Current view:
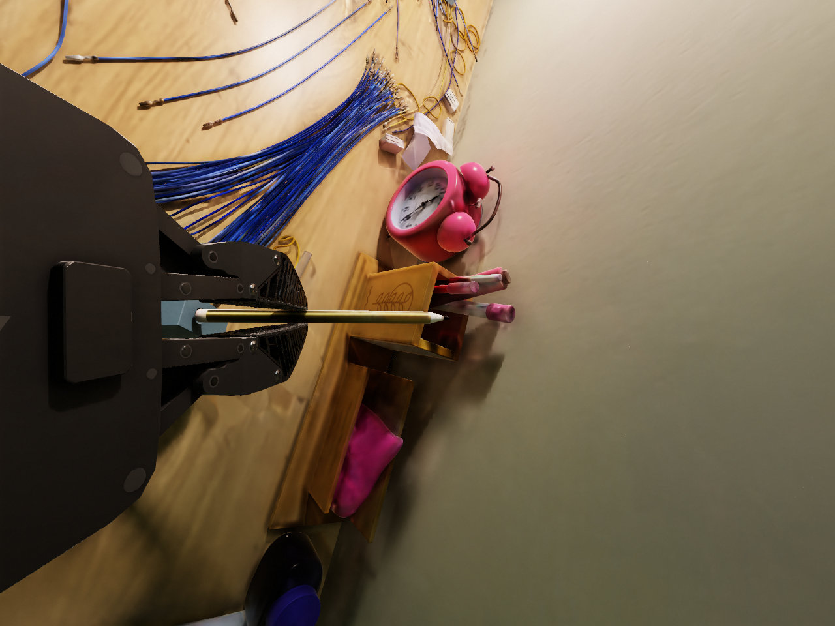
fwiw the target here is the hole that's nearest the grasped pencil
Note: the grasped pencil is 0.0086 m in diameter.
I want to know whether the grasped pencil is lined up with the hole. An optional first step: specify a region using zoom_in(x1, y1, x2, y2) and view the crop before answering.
zoom_in(150, 260, 250, 360)
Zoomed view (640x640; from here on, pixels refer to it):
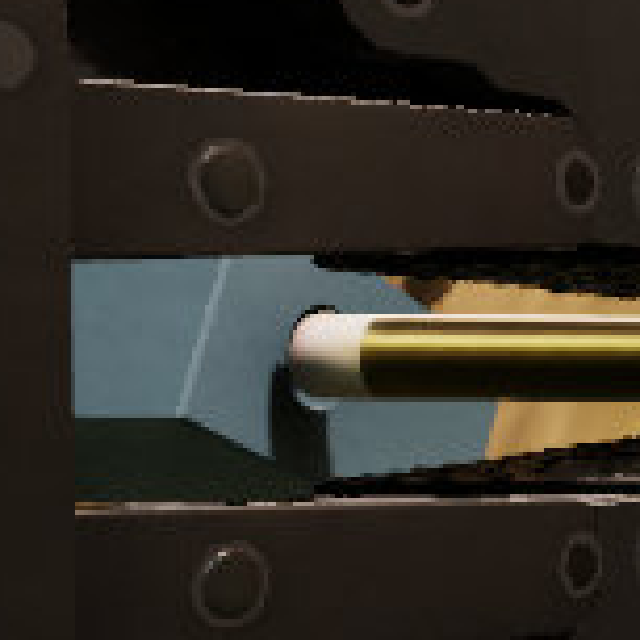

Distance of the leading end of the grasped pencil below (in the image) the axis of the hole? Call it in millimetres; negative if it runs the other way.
-0.1

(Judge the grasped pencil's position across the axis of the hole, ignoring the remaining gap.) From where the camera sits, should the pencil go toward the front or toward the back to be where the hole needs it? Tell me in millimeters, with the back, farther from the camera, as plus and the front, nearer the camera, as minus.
+5.2 mm

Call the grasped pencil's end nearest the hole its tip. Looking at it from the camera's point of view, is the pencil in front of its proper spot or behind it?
front

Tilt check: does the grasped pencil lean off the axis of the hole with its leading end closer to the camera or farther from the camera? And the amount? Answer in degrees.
closer, 1 degree
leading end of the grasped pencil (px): (309, 356)
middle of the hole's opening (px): (321, 357)
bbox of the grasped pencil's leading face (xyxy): [281, 313, 335, 398]
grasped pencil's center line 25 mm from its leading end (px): (577, 358)
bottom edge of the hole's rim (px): (320, 410)
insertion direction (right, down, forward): [-0.99, -0.01, -0.10]
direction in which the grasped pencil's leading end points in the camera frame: [-0.99, -0.01, -0.12]
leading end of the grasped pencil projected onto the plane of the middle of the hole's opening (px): (287, 356)
